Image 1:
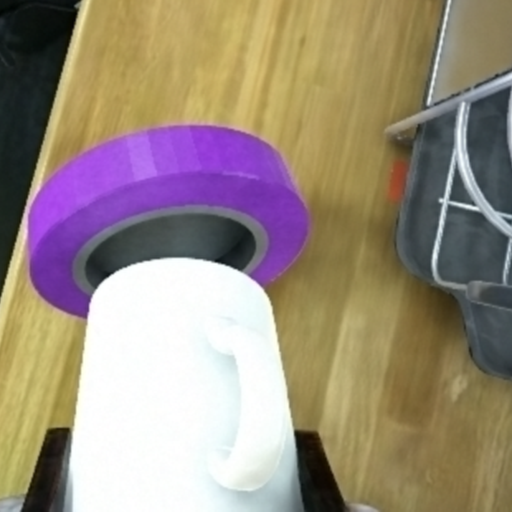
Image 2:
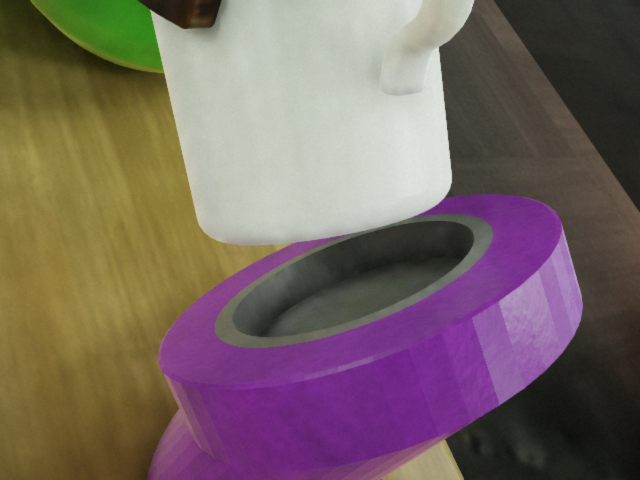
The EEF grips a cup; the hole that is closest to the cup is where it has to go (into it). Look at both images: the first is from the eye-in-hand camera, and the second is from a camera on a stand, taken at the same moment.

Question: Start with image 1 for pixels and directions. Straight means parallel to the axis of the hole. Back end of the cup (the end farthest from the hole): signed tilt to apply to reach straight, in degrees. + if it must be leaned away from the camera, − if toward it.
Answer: 6°

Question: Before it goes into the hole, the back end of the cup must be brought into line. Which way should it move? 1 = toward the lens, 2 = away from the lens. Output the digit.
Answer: 2

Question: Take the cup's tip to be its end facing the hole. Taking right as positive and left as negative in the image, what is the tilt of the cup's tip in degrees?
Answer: 10°

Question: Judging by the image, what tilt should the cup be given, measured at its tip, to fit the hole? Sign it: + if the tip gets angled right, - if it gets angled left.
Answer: -10°

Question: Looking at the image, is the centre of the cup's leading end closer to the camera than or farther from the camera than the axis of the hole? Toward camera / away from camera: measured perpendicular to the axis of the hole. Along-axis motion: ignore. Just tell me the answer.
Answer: Farther

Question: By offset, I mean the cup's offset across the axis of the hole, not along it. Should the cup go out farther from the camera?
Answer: No
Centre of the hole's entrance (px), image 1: (171, 262)
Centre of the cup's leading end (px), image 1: (179, 300)
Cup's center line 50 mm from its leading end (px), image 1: (183, 436)
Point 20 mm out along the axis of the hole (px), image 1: (181, 308)
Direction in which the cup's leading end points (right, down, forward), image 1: [0.04, -0.75, 0.66]
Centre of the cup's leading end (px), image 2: (328, 219)
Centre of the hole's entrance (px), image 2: (350, 272)
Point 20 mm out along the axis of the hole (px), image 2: (326, 204)
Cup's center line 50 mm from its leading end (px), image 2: (296, 26)
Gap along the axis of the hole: 16.0 mm
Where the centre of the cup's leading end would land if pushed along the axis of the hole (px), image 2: (348, 273)
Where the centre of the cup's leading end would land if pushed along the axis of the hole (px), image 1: (171, 263)
